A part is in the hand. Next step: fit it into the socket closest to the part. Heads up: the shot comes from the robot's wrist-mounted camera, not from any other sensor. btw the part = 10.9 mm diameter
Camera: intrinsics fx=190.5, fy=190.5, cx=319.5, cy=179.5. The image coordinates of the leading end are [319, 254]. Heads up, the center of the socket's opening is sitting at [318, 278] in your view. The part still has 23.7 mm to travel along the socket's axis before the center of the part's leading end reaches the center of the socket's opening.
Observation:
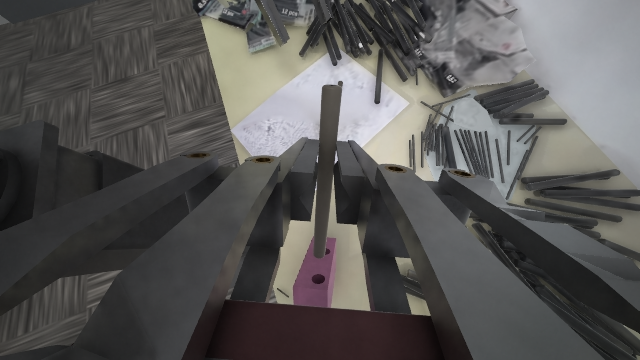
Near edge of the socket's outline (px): [318, 283]
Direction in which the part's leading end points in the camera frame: [-0.05, 0.85, 0.52]
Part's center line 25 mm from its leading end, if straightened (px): [318, 229]
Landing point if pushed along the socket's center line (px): [319, 276]
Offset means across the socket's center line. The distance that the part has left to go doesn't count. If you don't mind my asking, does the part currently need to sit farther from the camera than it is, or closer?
closer
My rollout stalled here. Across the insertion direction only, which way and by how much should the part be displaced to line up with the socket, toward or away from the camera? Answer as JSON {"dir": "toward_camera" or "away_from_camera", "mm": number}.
{"dir": "toward_camera", "mm": 2.6}
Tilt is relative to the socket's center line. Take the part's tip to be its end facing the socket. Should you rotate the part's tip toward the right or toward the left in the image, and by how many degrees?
Toward the right, 3°
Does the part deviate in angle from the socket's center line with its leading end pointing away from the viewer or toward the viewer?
Away
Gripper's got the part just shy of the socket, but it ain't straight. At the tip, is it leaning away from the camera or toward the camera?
Away
